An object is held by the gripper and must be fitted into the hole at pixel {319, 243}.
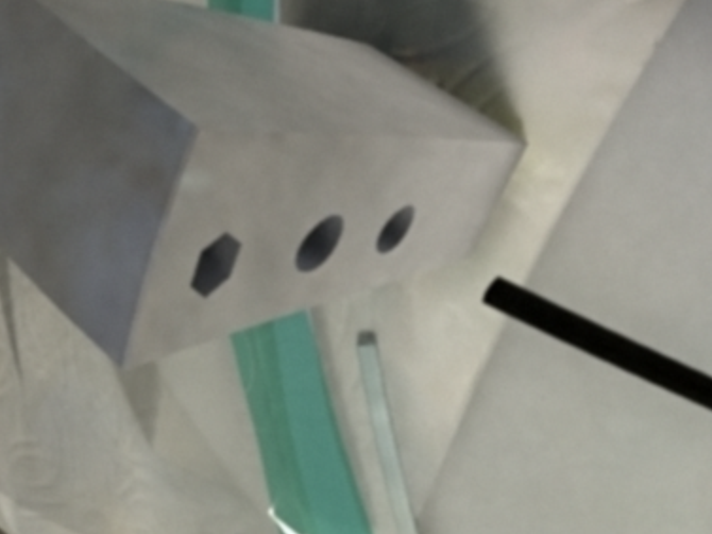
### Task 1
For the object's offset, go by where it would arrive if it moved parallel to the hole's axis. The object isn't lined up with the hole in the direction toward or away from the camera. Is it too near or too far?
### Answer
Too far

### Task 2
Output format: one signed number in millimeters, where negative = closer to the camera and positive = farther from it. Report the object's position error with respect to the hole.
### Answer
2.2

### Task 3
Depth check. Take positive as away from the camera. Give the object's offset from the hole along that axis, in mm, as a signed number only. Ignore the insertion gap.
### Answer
+2.2

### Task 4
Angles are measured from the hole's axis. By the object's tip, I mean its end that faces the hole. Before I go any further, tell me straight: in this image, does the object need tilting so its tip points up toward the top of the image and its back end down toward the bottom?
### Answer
Yes

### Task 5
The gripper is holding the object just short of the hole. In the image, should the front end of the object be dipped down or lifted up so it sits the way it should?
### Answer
up

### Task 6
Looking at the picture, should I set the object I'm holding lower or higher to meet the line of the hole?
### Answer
lower
